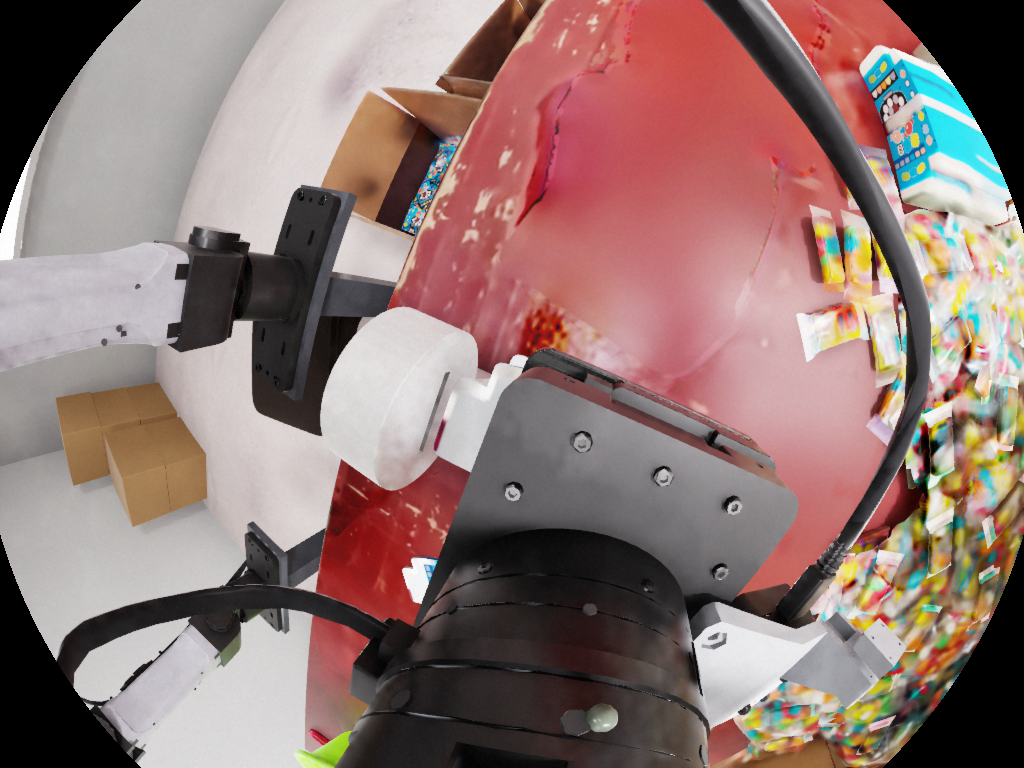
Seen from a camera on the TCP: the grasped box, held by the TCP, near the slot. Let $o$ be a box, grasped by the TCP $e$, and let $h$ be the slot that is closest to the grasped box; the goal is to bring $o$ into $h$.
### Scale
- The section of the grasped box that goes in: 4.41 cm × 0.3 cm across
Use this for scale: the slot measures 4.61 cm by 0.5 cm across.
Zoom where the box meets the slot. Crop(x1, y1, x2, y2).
crop(360, 320, 520, 480)
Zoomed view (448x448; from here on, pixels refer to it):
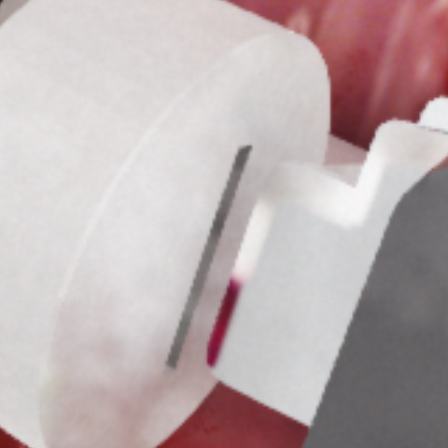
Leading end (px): (236, 265)
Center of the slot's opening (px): (204, 265)
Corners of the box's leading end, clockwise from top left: (268, 162), (275, 159), (208, 357), (201, 363)
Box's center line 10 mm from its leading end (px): (287, 289)
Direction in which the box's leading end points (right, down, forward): [-0.91, -0.40, 0.13]
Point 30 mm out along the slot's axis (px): (351, 344)
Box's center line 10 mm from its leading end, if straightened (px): (284, 291)
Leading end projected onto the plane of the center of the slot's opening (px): (211, 251)
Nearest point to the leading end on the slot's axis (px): (229, 278)
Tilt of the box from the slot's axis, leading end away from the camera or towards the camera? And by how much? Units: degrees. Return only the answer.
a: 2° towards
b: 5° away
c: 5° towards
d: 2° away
c
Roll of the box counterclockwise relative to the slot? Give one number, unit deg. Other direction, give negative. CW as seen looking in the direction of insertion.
2
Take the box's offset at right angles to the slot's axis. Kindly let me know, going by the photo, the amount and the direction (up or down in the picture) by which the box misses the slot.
Up, 2.7 mm
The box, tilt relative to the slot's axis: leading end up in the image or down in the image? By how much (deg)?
3° down
